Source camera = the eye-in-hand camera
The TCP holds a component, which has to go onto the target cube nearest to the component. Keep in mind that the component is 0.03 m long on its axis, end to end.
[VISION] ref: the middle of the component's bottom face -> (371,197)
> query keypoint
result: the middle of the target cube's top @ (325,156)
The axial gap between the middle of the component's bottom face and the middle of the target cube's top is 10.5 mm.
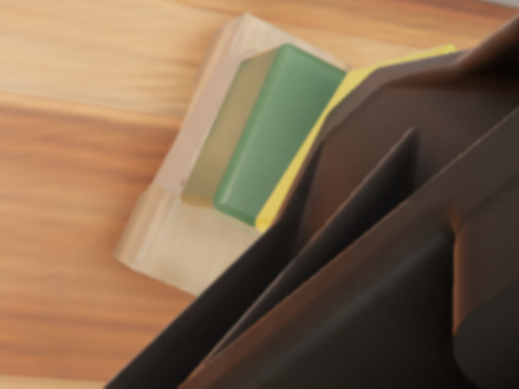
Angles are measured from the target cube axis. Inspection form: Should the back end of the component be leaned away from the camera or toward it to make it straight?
The back end should be leaned 6° toward the camera.
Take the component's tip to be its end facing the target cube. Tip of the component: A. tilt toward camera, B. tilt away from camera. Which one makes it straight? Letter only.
B
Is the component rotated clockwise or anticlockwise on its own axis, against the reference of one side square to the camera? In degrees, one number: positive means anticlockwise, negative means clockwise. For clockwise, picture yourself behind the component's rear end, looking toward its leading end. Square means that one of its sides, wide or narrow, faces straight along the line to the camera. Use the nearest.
-35
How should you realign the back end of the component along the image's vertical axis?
Tilt it down
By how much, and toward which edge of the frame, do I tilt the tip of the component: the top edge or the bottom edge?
3° toward the top edge
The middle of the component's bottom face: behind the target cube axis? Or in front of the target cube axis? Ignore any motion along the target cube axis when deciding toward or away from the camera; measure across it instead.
behind
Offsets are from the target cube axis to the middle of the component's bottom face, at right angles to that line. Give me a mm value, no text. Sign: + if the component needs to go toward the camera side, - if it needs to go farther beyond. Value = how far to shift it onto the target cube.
4.1
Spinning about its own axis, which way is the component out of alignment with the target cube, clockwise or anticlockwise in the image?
It's out clockwise.
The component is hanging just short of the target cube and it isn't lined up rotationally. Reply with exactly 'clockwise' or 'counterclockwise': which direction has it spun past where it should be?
clockwise
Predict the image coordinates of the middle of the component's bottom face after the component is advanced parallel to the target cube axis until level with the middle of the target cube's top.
(347,195)
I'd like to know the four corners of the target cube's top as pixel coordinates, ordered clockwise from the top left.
(285,38), (428,110), (365,278), (211,207)
